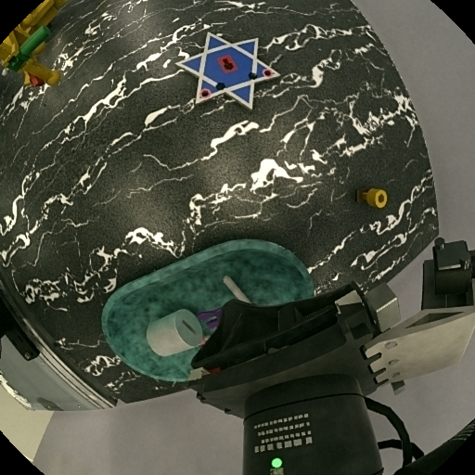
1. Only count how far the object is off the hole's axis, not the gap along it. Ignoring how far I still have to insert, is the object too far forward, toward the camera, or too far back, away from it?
It's too far forward.
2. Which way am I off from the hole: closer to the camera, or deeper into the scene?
Closer to the camera.
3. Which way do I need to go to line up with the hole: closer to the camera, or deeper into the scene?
Deeper into the scene.
